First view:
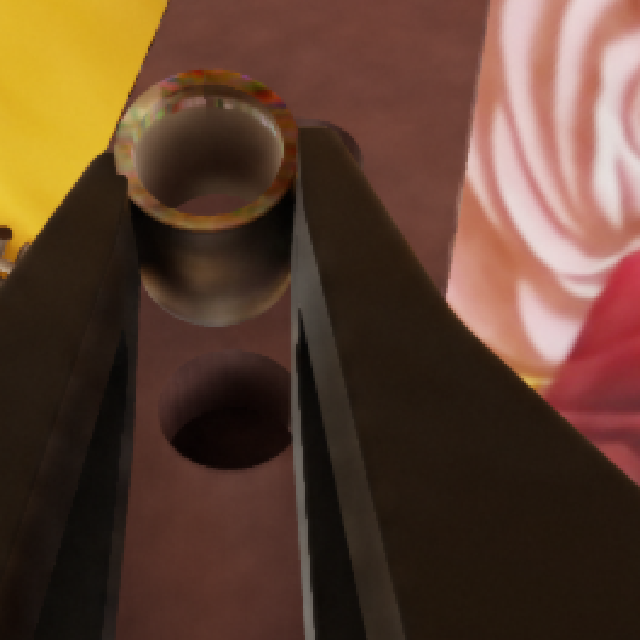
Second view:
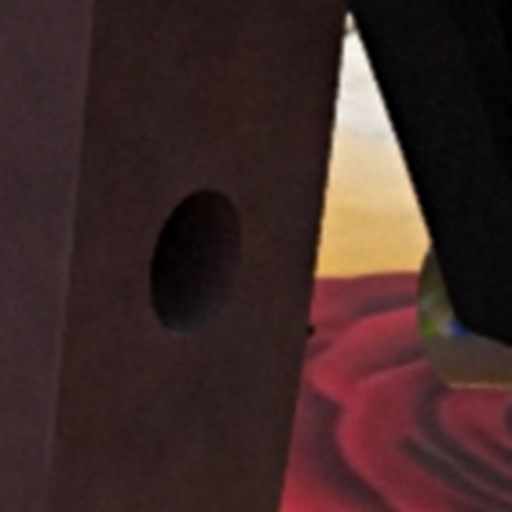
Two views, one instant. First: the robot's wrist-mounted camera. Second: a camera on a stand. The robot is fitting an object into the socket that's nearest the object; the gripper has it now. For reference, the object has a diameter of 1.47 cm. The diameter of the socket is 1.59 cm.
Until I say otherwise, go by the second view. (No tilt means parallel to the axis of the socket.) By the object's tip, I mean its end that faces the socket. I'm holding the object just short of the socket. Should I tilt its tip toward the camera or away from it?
Toward the camera.
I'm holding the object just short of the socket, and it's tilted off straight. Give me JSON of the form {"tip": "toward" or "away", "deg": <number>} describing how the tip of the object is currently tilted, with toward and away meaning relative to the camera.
{"tip": "away", "deg": 6.6}
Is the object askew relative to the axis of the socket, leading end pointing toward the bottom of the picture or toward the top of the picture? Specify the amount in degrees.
13.9 degrees down
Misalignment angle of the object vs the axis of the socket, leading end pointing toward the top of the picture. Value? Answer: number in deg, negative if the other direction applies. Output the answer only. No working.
-13.9
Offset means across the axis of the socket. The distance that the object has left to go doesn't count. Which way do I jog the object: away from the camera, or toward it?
away
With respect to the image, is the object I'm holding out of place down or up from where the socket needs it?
up
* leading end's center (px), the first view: [217, 252]
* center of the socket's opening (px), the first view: [230, 408]
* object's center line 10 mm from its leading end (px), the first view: [212, 204]
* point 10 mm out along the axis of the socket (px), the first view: [228, 355]
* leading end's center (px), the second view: [456, 306]
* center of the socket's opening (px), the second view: [197, 263]
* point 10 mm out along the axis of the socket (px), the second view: [276, 284]
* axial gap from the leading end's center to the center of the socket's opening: 30.2 mm
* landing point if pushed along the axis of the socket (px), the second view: [199, 238]
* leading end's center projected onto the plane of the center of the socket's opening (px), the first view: [226, 428]
